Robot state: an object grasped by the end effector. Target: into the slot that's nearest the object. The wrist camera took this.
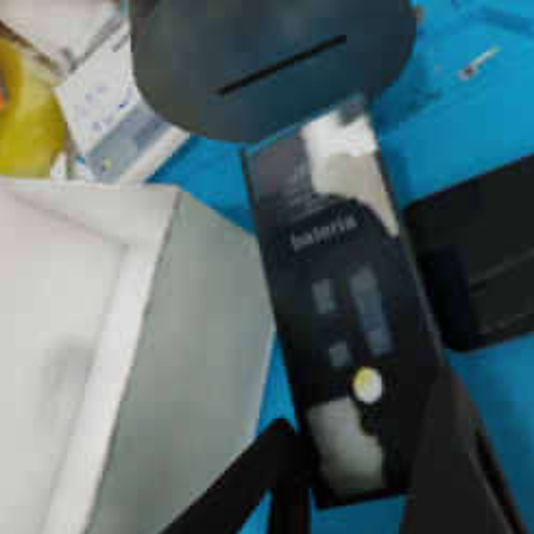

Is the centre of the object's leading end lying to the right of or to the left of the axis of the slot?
right
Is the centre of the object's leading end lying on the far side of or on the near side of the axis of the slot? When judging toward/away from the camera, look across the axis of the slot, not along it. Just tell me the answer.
far side
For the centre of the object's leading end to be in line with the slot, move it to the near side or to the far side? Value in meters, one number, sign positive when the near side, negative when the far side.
0.005
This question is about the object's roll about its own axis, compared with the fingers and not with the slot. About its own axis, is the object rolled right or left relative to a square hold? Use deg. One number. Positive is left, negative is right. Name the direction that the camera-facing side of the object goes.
0
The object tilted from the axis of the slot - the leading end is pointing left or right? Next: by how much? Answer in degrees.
left, 1 deg
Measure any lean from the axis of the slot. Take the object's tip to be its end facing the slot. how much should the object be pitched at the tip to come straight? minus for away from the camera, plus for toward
-8°
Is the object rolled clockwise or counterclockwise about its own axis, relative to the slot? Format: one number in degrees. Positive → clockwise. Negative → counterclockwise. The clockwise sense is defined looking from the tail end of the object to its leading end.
-9
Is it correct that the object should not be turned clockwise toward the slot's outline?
No
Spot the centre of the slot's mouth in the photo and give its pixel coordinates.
(279, 66)
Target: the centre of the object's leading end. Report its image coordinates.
(297, 121)
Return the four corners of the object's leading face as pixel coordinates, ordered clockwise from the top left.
(238, 147), (357, 90), (361, 93), (244, 149)
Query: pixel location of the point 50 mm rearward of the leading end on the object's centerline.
(336, 271)
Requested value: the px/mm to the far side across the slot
1.9
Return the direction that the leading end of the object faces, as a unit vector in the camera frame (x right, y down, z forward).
[-0.24, -0.90, 0.37]
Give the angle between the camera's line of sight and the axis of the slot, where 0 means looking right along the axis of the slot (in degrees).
51 deg
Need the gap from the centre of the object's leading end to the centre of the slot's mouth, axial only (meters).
0.020 m
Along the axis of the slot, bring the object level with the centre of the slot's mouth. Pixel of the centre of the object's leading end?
(286, 74)
